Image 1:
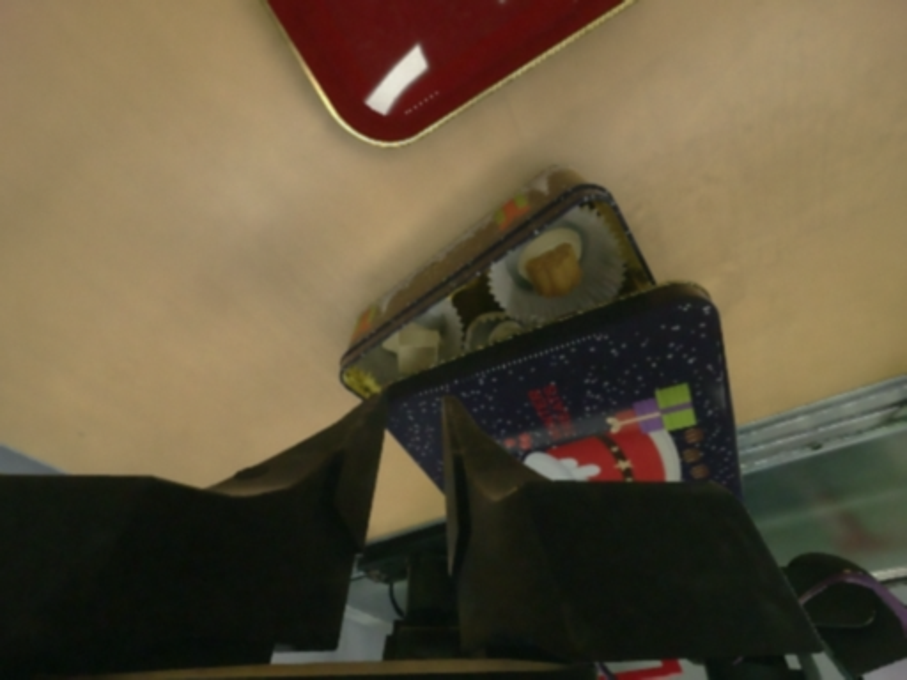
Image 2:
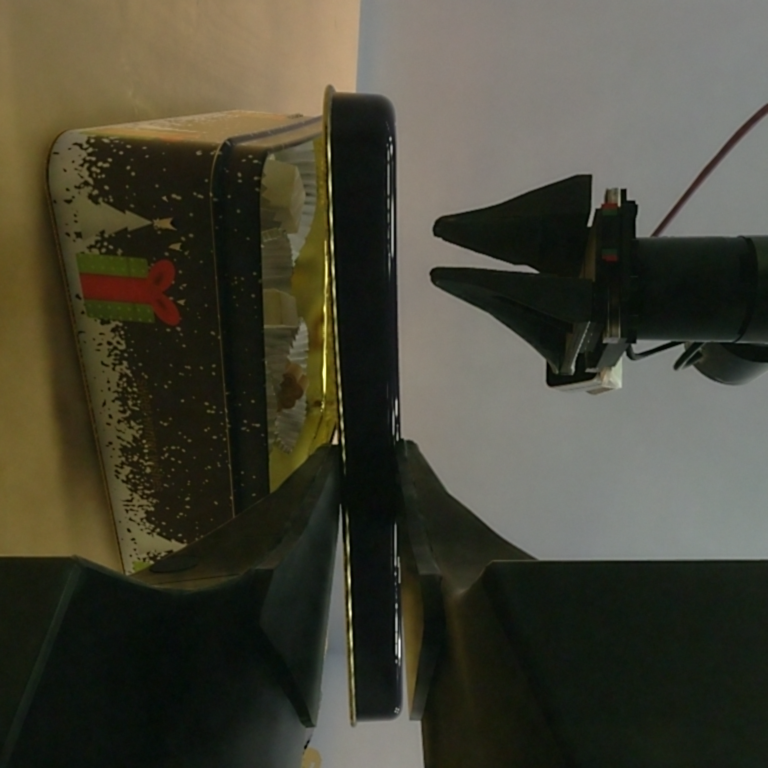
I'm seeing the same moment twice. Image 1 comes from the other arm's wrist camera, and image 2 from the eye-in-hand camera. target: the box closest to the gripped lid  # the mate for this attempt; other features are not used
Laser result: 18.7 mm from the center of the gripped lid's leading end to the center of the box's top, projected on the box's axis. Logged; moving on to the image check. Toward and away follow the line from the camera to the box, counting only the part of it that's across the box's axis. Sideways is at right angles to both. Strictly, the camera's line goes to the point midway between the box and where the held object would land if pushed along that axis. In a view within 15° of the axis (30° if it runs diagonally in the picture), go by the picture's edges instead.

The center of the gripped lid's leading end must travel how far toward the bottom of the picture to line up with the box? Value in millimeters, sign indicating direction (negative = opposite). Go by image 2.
-13
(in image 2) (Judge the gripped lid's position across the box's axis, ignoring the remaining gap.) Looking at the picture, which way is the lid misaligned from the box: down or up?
Down
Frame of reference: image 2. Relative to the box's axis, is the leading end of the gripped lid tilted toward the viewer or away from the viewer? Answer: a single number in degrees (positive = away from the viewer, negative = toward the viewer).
-4
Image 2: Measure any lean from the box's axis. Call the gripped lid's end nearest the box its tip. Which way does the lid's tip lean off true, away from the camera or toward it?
Toward
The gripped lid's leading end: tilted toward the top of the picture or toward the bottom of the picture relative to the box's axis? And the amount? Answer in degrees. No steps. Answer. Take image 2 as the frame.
down, 6°
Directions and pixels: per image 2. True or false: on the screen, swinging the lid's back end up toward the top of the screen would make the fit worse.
True
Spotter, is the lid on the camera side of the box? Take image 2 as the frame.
Yes
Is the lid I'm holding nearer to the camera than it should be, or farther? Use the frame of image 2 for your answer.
It's nearer than it should be.
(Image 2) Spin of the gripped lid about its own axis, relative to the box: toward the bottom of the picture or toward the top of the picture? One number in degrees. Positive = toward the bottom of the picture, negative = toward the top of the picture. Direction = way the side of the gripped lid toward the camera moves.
-11
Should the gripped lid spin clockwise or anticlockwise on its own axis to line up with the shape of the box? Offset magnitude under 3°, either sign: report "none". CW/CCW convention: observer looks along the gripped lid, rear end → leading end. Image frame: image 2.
anticlockwise
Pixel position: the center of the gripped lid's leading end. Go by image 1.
(563, 444)
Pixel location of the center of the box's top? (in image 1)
(531, 390)
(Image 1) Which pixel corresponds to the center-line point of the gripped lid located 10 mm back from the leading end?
(566, 458)
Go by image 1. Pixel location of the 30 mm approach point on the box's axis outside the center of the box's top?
(543, 430)
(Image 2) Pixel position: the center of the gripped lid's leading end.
(349, 375)
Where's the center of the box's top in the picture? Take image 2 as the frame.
(318, 341)
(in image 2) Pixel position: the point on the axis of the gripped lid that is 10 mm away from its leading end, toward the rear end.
(375, 374)
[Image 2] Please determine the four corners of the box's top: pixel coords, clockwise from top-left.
(254, 151), (351, 117), (342, 412), (273, 637)
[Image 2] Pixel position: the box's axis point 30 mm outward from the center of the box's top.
(386, 347)
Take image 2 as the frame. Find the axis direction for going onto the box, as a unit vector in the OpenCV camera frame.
[-0.99, -0.09, 0.05]
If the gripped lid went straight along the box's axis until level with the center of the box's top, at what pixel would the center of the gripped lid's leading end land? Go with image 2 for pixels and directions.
(301, 370)
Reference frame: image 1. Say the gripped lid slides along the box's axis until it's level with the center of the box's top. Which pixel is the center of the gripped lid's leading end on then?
(555, 421)
